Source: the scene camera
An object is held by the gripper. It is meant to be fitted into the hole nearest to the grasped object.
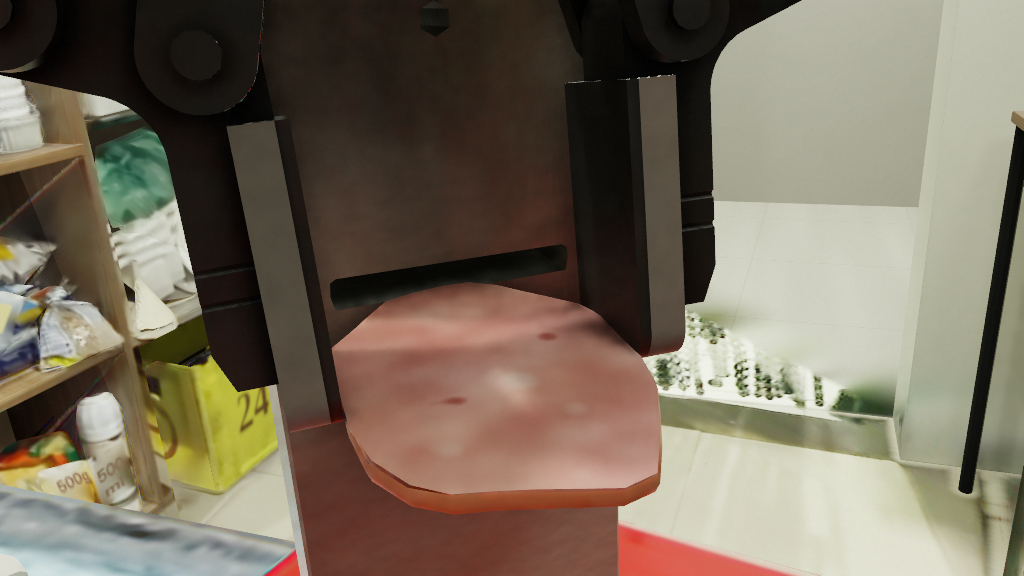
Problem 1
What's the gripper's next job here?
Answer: Roll the object 3.0° clockwise, as seen from its back end. Shift the object 6 mm right and 2 mm up in the image. Then slide it straight in.
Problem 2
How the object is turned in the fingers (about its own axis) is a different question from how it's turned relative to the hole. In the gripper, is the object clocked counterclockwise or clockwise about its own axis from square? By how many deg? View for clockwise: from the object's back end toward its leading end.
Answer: 1.6° counterclockwise
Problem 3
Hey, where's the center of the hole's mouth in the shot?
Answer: (454, 274)
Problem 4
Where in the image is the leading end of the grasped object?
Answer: (424, 295)
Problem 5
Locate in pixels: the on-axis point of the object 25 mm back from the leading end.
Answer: (470, 353)
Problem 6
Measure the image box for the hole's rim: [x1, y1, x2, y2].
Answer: [330, 244, 567, 309]
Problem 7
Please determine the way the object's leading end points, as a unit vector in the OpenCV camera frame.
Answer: [-0.36, -0.32, 0.88]
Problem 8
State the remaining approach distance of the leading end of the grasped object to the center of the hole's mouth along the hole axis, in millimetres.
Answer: 2 mm
